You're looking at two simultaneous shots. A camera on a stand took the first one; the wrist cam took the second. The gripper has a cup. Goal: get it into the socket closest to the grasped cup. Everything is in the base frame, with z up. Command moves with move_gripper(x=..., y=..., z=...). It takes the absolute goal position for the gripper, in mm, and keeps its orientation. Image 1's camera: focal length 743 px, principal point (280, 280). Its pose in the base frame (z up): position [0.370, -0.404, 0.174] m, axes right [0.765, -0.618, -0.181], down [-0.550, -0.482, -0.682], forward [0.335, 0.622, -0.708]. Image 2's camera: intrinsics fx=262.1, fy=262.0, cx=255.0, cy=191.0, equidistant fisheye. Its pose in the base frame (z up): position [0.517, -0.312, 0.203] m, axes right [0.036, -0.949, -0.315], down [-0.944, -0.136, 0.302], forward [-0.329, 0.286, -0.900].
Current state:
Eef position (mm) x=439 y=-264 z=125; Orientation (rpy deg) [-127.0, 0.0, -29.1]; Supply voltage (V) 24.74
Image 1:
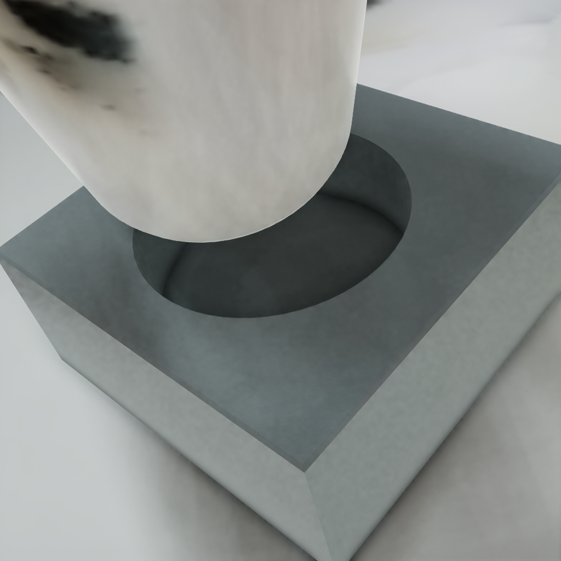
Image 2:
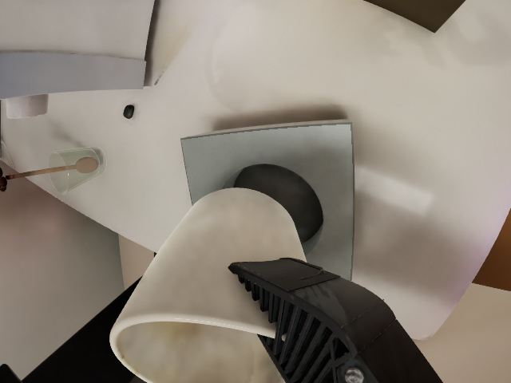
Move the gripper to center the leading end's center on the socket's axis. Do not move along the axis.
move_gripper(x=442, y=-275, z=125)
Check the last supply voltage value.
24.74 V
